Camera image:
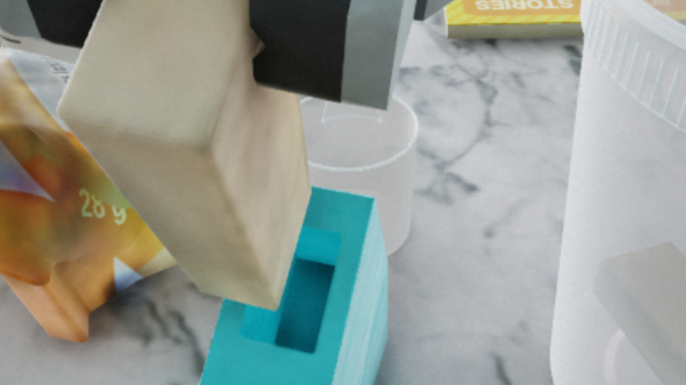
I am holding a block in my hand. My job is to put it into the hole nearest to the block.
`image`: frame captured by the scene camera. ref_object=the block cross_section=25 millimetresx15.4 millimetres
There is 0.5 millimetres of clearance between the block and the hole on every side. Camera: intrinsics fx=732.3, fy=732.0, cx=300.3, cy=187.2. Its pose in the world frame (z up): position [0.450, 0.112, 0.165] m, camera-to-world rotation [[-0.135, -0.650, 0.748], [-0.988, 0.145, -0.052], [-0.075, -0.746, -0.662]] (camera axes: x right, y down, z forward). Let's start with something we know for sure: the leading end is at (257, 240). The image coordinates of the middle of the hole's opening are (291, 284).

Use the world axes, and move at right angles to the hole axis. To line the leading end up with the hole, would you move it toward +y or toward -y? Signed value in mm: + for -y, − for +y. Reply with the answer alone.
2.7
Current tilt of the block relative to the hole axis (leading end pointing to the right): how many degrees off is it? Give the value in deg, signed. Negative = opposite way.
-6
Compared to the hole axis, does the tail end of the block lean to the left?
no
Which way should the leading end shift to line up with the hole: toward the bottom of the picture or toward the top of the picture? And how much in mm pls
down, 5.0 mm
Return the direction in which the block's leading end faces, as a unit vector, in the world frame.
[0.45, -0.05, -0.89]
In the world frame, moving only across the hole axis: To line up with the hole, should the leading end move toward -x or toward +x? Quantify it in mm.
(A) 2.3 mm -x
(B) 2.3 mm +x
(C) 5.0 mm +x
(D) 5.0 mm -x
D
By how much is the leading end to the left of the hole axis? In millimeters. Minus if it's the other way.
3.6
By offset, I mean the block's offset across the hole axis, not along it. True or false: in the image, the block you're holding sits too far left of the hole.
True
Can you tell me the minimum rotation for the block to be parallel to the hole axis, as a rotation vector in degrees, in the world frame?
[-5, -1, -3]
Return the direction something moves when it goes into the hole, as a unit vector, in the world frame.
[0.46, -0.16, -0.87]
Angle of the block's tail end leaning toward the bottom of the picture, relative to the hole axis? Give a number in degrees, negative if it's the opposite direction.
-2
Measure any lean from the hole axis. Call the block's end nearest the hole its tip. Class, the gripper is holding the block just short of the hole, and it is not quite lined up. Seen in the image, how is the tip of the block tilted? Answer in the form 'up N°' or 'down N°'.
down 2°
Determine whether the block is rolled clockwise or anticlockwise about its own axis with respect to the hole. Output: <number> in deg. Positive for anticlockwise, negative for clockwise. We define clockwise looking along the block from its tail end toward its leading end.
-1
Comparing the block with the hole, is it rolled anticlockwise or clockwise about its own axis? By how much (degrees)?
clockwise, 1°
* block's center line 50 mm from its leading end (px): (212, 125)
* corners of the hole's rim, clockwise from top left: (270, 219), (343, 233), (314, 354), (238, 336)
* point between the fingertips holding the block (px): (175, 37)
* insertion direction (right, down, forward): [0.16, 0.33, 0.93]
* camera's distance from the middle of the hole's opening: 15.6 cm
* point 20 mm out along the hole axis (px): (273, 262)
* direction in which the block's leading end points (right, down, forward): [0.06, 0.36, 0.93]
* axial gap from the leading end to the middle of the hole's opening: 18.0 mm
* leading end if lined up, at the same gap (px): (275, 264)
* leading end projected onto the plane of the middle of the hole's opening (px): (275, 262)
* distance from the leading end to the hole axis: 6.1 mm
